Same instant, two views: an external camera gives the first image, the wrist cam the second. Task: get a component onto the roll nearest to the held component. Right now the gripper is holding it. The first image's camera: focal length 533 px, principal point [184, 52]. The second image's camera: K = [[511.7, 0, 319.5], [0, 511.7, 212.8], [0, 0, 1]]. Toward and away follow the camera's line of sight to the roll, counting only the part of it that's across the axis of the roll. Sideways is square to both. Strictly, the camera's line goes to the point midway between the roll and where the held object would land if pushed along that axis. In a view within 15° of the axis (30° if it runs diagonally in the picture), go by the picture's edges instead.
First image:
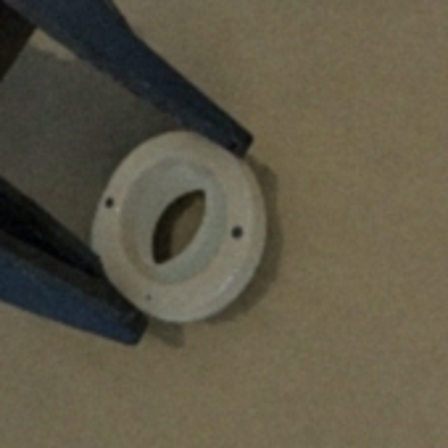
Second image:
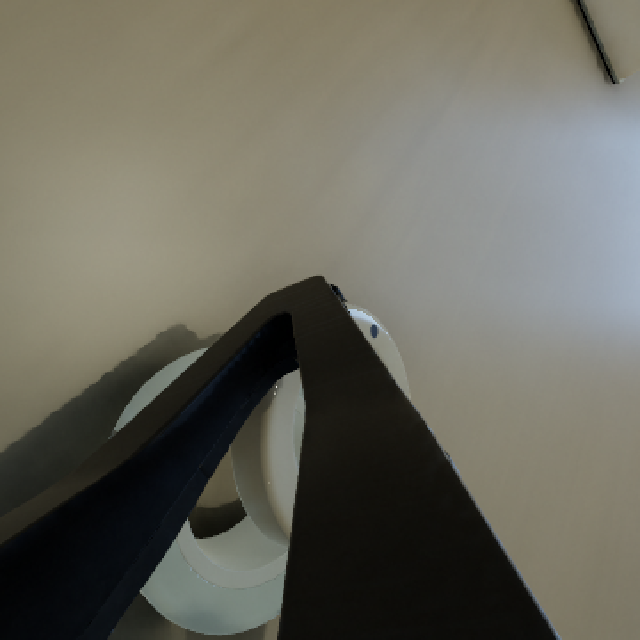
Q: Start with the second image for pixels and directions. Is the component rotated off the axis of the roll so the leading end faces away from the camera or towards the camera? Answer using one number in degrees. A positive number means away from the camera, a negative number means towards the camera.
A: -11.3
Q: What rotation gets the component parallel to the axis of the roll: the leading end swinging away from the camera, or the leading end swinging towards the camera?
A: Away
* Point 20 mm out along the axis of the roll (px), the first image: [113, 178]
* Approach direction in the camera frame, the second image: [-0.60, 0.19, 0.78]
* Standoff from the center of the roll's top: 5.2 mm
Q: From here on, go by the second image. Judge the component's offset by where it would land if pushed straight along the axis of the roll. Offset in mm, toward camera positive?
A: -3.8 mm
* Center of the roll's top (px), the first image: [159, 211]
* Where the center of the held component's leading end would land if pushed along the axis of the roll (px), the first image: [196, 230]
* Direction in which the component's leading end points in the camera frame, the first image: [0.46, 0.41, 0.79]
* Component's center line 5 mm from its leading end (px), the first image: [175, 218]
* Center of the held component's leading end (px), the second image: [314, 418]
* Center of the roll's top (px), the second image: [260, 481]
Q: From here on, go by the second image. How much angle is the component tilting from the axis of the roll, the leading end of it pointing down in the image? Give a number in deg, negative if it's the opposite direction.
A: 4.3
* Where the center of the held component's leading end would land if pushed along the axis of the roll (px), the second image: [297, 414]
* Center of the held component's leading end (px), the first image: [186, 222]
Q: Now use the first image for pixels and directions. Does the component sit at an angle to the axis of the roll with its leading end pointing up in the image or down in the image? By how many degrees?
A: Up, 8.4°
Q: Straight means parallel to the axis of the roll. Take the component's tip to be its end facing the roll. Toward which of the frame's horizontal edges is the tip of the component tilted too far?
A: Toward the top edge
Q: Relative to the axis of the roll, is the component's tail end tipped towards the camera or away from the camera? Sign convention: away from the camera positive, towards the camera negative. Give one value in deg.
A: -8.7
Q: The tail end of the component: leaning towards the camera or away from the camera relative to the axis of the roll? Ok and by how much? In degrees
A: Towards, 8.7°
